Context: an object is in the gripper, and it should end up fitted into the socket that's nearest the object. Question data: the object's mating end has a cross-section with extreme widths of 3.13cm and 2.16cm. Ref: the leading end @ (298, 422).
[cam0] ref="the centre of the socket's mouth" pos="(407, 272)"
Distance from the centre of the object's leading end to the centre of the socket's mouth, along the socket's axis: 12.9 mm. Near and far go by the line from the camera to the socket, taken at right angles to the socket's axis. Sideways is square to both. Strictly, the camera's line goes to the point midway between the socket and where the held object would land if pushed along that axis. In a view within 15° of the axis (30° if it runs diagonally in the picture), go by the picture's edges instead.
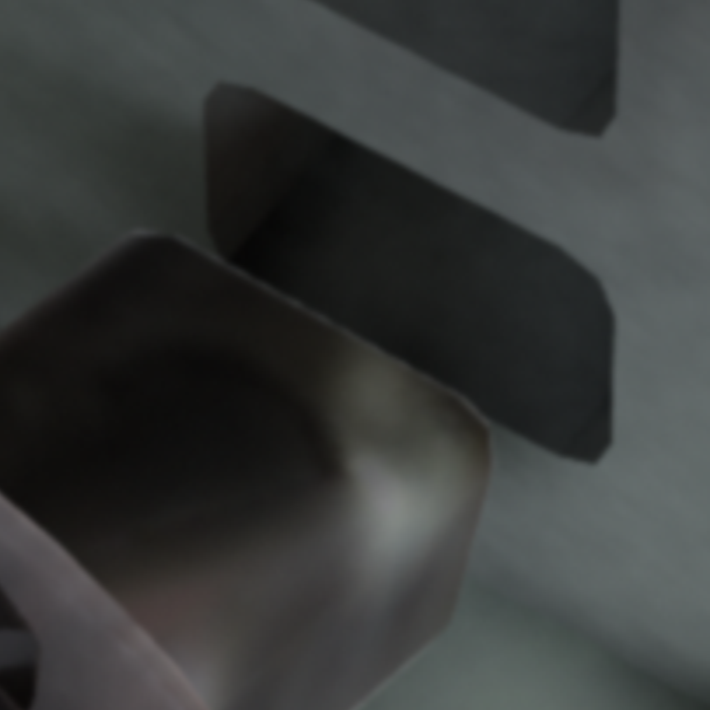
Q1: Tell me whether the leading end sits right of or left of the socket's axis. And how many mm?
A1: 0.9 mm right
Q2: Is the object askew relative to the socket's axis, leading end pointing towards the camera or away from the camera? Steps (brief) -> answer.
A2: If it were straight, the object would be seen about 61° from end-on
It's seen about 46° from end-on
Its rear end leans 61 - 46 = 15° towards the camera, so its leading end points away from the camera
Answer: Away
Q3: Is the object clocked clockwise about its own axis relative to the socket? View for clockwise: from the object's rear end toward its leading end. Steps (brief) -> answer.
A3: Across its leading end, its midline runs from (113, 315) to (485, 530)
Matched to the socket, that would run from (112, 323) to (487, 522)
So it's rolled about 3° clockwise
Answer: Yes
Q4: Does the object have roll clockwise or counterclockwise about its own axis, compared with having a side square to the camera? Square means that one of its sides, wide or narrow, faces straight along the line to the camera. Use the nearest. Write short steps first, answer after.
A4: Across its leading end, its midline runs from (113, 315) to (485, 530)
Square to the camera, that would run from (149, 251) to (447, 592)
So it's rolled about 26° counterclockwise
Answer: Counterclockwise
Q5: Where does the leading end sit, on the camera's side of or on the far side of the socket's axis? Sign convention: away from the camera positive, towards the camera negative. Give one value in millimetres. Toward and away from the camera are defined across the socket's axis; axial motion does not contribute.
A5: +2.0
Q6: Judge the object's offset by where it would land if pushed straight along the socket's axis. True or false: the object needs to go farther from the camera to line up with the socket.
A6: False
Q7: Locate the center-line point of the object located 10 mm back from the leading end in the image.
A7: (215, 494)
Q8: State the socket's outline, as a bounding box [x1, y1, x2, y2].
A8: [200, 57, 615, 484]
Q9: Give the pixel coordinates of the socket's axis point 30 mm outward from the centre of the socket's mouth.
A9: (148, 579)
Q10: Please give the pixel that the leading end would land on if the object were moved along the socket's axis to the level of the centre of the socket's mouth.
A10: (408, 292)
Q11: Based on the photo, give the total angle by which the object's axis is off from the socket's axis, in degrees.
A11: 17
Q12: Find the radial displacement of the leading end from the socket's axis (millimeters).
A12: 2.2
